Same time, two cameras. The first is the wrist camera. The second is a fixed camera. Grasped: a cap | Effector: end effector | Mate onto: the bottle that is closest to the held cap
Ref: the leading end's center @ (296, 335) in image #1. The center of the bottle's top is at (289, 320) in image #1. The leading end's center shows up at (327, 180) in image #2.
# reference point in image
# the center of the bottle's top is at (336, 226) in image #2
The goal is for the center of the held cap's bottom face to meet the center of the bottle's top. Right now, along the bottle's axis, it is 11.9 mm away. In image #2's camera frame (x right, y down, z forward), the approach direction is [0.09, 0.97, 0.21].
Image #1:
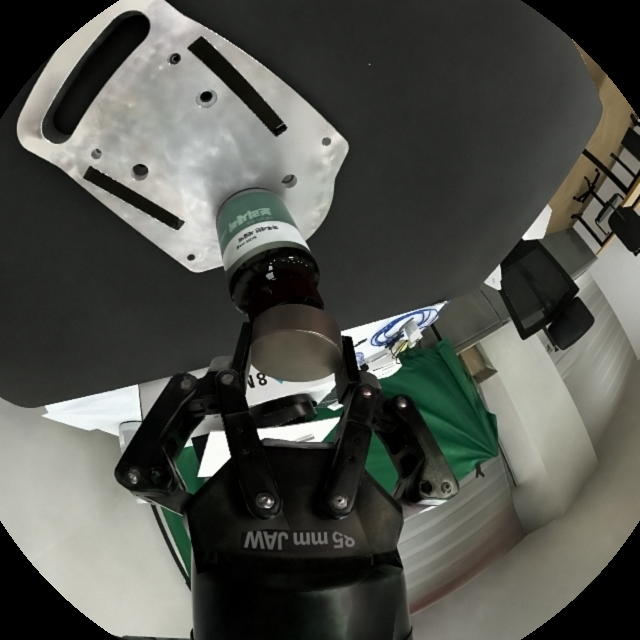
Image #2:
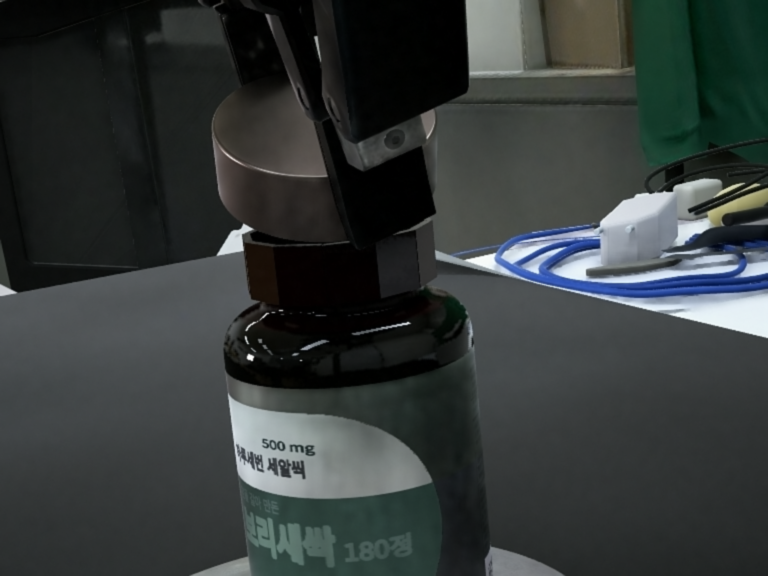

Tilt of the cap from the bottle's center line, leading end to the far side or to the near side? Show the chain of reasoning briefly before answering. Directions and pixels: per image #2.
If it were straight, the cap would be seen about 82° from end-on
It's seen about 58° from end-on
Its tail end leans 82 - 58 = 24° to the near side, so its leading end points to the far side
Answer: far side
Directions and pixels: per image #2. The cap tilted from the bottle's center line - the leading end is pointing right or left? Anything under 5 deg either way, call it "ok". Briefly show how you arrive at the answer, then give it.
Leading end at (327, 180)
10 mm back along its center line: (325, 145)
If it were straight, that would be at (323, 140)
The difference has a component of 1.8 px right
At about 4.05 px/mm, that's 1.8 / 4.05 = 0.4 mm
Its tail end leans asin(0.4 / 10) = 2° that way, so its leading end points left
Answer: ok
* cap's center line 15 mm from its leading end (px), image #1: (295, 356)
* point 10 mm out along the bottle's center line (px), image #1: (294, 333)
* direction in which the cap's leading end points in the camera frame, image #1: [-0.01, -0.75, 0.66]
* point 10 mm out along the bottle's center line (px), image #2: (332, 187)
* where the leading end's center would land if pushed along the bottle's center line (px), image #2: (332, 227)
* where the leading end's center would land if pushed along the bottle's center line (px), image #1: (290, 319)
